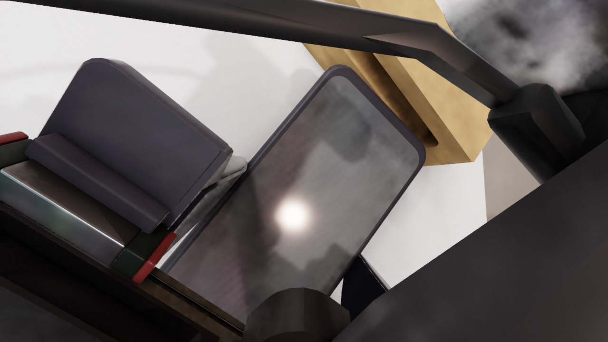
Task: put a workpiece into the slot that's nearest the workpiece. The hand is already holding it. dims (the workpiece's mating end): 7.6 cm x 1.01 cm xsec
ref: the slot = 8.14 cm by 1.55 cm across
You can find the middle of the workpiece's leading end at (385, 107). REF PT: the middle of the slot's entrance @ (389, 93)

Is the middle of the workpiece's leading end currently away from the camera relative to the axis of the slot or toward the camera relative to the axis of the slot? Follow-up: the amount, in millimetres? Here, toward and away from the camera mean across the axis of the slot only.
Away, 1.6 mm

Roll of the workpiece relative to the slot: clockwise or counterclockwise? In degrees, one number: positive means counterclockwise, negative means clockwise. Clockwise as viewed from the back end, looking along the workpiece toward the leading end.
0

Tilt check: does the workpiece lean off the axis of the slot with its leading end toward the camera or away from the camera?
Toward

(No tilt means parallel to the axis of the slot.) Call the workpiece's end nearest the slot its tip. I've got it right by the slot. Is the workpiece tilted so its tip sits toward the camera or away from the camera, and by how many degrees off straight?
Tip toward the camera, 9°

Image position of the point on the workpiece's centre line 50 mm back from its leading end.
(330, 178)

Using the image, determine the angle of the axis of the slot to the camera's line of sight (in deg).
49°

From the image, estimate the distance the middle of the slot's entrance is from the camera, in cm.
16.4 cm

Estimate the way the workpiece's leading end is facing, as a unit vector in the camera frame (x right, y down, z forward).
[0.62, -0.77, 0.15]

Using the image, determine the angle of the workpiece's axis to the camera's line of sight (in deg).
61°

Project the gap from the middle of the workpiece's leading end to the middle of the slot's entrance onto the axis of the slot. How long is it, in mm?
7.5 mm

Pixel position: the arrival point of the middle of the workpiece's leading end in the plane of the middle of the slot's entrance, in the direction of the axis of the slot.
(393, 99)
